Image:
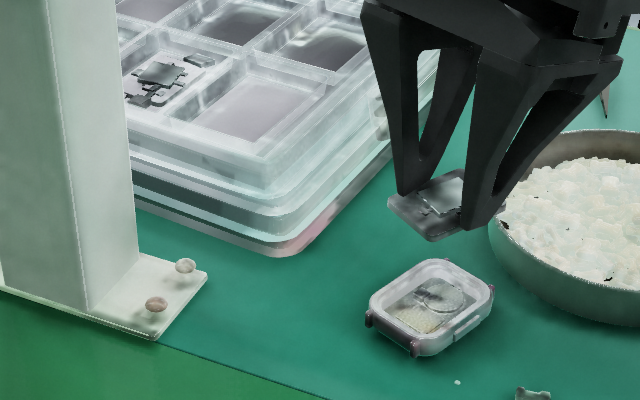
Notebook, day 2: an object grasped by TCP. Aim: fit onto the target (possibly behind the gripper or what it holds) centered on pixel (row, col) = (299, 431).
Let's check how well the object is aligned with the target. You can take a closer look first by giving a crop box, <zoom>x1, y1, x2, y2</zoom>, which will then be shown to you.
<zoom>310, 120, 560, 370</zoom>
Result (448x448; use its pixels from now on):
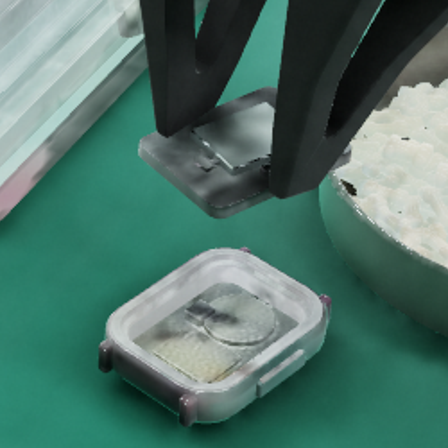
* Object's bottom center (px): [244, 156]
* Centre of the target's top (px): [217, 321]
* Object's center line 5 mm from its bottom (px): [246, 137]
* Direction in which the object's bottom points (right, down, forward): [0.00, 0.80, 0.60]
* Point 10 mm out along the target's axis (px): [219, 286]
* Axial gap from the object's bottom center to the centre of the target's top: 32.5 mm
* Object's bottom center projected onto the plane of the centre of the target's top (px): [234, 273]
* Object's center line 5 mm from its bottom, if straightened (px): [246, 137]
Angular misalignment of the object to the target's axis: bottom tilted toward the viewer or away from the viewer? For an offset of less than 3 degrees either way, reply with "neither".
neither
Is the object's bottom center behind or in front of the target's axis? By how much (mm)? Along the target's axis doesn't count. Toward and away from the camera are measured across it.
Behind, 16.9 mm
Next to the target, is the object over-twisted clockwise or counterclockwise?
clockwise
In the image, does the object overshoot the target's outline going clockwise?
Yes.
